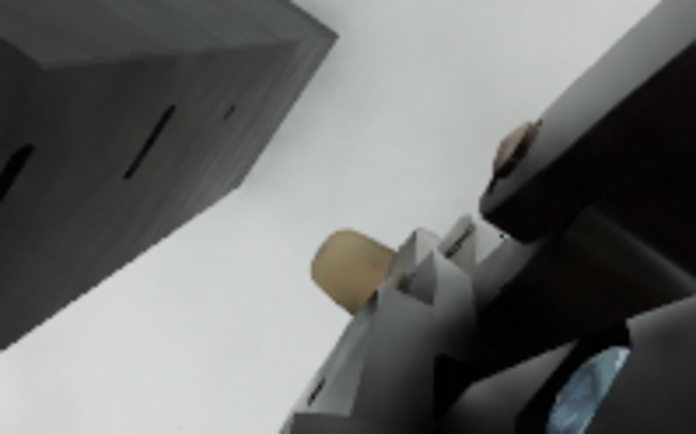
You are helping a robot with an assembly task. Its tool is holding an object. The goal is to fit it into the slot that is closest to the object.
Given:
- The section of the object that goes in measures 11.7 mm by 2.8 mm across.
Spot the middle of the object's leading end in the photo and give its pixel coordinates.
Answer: (320, 246)
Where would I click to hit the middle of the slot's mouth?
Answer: (149, 142)
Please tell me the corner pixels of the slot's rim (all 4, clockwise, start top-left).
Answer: (169, 105), (179, 103), (131, 177), (120, 182)
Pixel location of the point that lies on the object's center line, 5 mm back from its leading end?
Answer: (348, 266)
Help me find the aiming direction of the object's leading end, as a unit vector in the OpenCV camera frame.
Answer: [-0.81, -0.58, -0.06]
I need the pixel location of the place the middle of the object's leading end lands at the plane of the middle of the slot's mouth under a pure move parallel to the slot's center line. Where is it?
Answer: (154, 132)
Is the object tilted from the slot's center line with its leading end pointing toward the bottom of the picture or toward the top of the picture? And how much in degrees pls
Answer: 0.8° up
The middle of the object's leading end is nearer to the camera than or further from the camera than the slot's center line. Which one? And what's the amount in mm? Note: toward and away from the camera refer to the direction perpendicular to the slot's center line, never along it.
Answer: Unclear from this view: probably between 5.0 mm nearer and 5.0 mm further. A closer look or another angle would help.
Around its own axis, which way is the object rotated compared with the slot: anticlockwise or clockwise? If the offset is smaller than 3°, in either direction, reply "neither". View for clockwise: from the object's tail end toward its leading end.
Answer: clockwise
